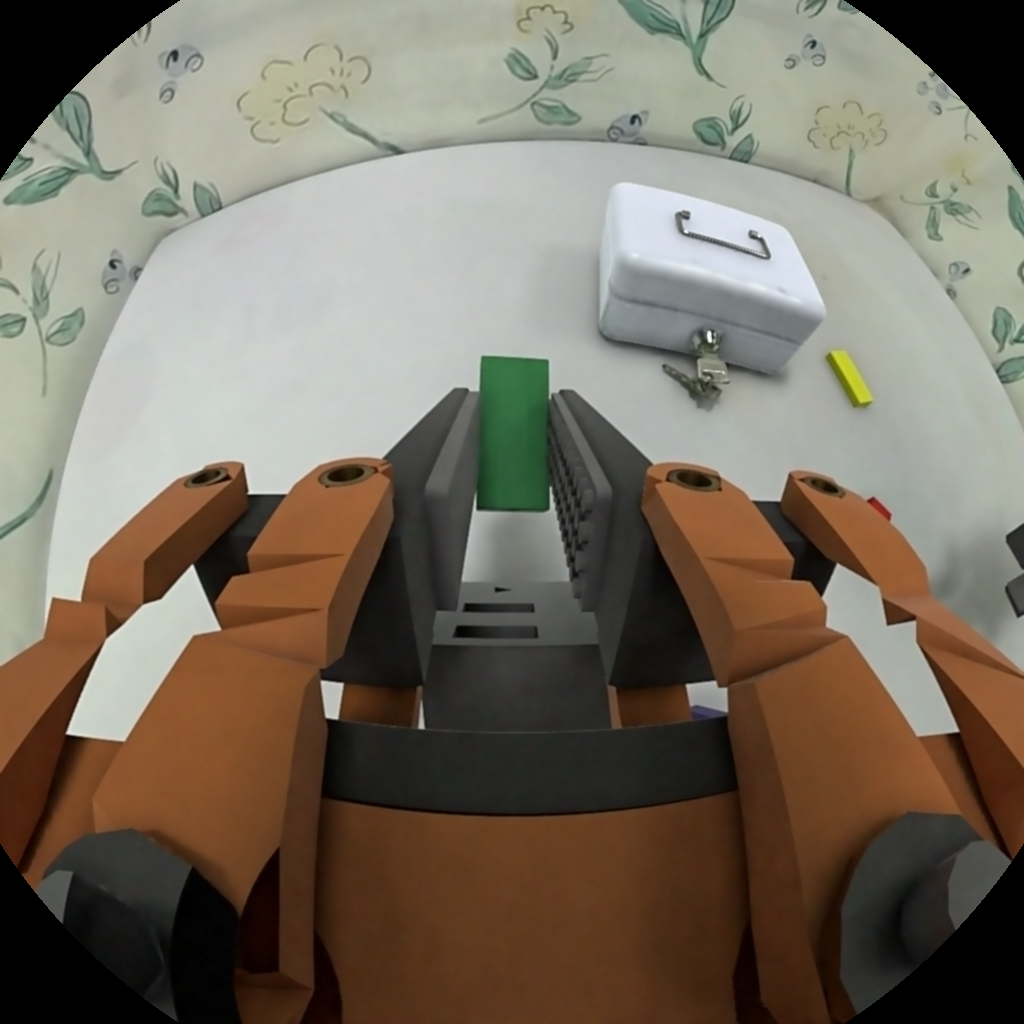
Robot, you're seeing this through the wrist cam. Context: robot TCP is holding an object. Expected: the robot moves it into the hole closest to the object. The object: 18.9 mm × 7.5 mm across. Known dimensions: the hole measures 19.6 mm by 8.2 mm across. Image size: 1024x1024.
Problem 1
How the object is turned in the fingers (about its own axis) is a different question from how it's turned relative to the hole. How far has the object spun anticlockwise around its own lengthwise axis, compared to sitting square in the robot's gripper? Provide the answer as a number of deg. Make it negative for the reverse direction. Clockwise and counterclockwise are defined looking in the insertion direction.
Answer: 5
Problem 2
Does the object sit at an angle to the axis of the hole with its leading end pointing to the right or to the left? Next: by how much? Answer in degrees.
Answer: left, 1°
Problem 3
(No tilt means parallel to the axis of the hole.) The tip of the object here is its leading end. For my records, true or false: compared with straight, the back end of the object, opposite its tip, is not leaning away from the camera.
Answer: False
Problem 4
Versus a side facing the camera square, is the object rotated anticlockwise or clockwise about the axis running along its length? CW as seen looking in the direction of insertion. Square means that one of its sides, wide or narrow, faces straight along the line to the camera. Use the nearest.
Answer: anticlockwise
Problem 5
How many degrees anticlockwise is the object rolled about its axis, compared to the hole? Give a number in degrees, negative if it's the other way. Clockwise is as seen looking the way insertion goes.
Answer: 6
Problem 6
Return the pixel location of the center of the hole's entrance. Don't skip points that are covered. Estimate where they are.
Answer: [498, 607]
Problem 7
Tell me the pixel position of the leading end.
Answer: [512, 510]
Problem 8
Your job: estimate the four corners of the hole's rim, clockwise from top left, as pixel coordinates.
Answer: [464, 602], [533, 603], [535, 612], [461, 612]
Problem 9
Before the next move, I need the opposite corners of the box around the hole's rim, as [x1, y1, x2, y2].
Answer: [461, 602, 535, 612]
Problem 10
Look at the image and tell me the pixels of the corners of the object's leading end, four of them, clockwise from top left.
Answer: [476, 508], [550, 510], [545, 513], [475, 511]
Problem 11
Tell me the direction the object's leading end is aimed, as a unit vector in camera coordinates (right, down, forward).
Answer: [-0.01, 1.00, -0.10]
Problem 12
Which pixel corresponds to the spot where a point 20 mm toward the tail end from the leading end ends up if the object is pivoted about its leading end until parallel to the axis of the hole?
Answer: [511, 434]
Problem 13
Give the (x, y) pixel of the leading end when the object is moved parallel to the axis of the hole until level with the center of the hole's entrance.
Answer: [512, 607]
